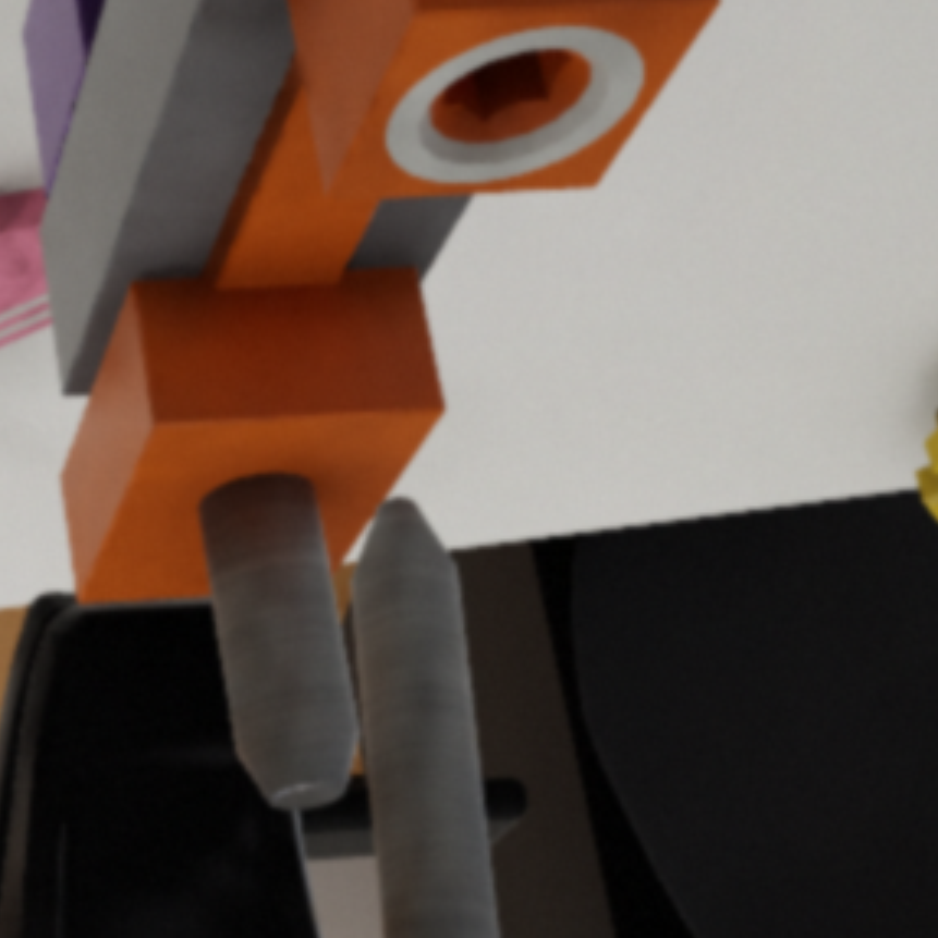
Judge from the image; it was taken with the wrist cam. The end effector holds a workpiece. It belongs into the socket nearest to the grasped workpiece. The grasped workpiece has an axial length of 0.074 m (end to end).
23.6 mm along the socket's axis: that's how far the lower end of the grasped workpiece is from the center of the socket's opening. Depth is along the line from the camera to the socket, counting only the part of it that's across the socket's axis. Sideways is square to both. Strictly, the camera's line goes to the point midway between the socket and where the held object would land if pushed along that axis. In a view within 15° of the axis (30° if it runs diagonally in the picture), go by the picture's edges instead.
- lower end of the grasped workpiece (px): (396, 503)
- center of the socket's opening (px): (512, 108)
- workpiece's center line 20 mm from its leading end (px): (427, 812)
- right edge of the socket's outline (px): (601, 82)
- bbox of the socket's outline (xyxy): [426, 54, 600, 159]
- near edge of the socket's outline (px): (505, 60)
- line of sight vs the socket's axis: 57 deg
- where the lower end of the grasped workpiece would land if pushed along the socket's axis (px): (331, 169)
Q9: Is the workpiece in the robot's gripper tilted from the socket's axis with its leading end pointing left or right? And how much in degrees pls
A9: right, 4 deg
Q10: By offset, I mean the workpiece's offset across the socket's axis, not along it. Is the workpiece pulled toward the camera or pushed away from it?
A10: pushed
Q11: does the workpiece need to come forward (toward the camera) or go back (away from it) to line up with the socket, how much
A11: forward, 0.7 mm
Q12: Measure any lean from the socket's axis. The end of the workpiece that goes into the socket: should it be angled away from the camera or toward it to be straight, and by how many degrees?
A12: Toward the camera, 5°
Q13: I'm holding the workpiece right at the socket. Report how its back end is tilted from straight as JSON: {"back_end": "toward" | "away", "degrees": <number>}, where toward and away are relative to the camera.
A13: {"back_end": "toward", "degrees": 5}
